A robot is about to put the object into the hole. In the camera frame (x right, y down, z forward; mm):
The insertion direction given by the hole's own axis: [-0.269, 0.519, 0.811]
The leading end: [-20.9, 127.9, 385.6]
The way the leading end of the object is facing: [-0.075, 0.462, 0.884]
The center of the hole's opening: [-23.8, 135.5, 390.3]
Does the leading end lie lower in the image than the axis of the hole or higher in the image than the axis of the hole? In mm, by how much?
higher, 3.9 mm
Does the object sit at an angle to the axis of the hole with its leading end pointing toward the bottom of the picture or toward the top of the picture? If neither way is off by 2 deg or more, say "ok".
up
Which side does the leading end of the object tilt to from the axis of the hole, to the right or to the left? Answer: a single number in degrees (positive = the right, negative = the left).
11
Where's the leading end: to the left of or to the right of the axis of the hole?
right
